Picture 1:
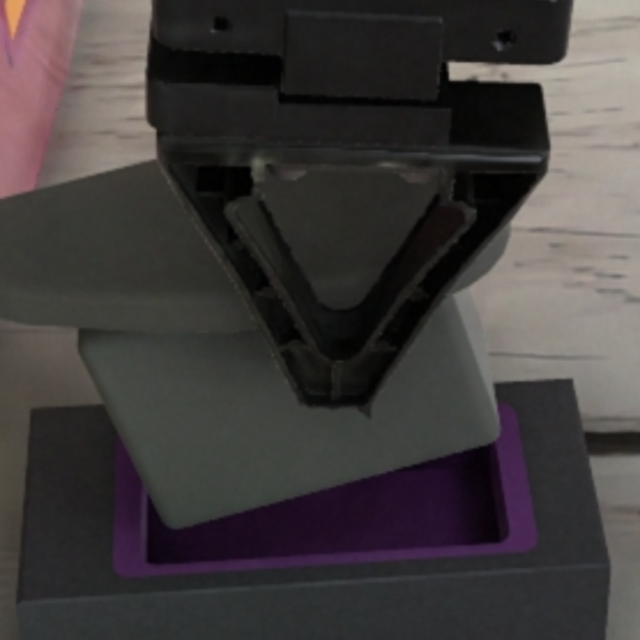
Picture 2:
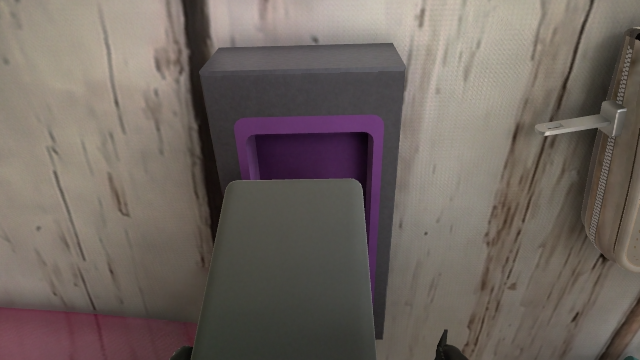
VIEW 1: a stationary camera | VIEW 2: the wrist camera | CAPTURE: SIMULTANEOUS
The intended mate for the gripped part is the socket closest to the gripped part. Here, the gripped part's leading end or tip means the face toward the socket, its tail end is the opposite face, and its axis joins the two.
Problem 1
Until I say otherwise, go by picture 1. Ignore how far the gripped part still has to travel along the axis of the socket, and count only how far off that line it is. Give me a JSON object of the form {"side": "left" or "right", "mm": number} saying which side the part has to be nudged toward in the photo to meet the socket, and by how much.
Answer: {"side": "left", "mm": 2}

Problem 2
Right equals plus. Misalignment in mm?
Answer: 2 mm

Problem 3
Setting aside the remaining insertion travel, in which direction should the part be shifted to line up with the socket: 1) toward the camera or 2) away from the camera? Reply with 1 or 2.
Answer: 1

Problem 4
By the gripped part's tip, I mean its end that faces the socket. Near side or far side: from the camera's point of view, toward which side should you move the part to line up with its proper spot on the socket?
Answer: Near side

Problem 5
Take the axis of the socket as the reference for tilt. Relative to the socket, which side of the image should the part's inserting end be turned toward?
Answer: Left

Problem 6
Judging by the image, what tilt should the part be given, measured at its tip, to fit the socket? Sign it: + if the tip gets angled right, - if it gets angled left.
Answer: -16.3°

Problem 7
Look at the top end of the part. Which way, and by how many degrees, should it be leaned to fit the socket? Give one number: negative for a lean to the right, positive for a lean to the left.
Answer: -16.3°
